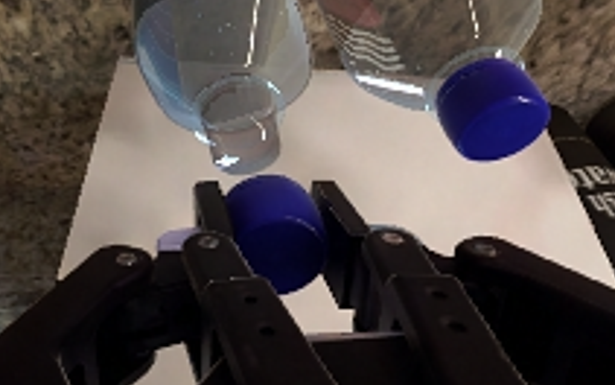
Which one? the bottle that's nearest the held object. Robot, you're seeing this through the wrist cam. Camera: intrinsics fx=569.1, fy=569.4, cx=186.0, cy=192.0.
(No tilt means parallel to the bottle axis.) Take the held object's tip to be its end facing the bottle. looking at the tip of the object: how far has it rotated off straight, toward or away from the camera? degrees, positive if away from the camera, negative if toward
+15°
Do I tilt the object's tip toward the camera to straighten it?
Yes.
